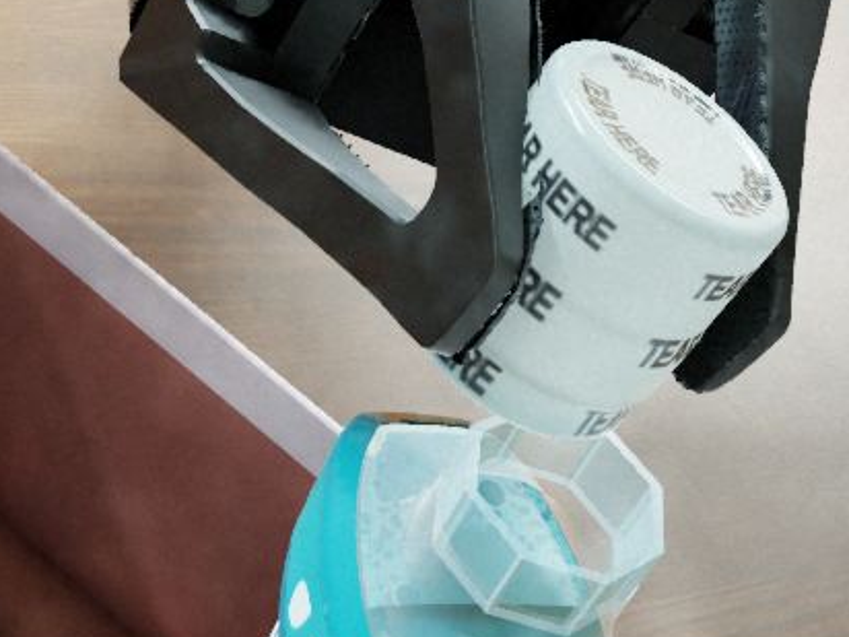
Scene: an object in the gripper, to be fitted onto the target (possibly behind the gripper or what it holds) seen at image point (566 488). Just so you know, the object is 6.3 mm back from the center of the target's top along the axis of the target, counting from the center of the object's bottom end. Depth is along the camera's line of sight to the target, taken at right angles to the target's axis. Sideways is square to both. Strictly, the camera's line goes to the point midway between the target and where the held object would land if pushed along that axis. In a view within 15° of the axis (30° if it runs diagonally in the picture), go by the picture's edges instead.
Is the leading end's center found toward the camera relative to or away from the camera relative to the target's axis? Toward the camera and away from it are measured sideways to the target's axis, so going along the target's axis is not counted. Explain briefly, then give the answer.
Leading end at [512, 341], target at [566, 488]
Gap along the axis ≈ 6.3 mm
Pushed straight on, it lands at [492, 376]
Its miss has a component of 55.8 px away from the camera
Scale that way ≈ 5.67 px/mm
Offset = 55.8 / 5.67 = 9.8 mm
Final answer: away
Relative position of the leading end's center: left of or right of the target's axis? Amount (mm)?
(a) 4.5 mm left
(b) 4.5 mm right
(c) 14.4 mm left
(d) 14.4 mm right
c
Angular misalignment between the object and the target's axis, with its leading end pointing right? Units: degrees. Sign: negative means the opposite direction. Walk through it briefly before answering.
Leading end at [512, 341]
30 mm back along its center line: [663, 151]
If it were straight, that would be at [623, 145]
The difference has a component of 36.3 px right
At about 9.56 px/mm, that's 36.3 / 9.56 = 3.8 mm
Its tail end leans asin(3.8 / 30) = 7° that way, so its leading end points left
Final answer: -7
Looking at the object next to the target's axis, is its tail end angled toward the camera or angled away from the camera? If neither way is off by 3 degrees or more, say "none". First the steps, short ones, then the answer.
If it were straight, the object would be seen about 51° from end-on
It's seen about 58° from end-on
Its tail end leans 58 - 51 = 7° away from the camera, so its leading end points toward the camera
Final answer: away
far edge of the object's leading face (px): [549, 286]
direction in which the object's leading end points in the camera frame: [-0.52, 0.62, 0.59]
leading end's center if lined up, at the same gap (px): [589, 454]
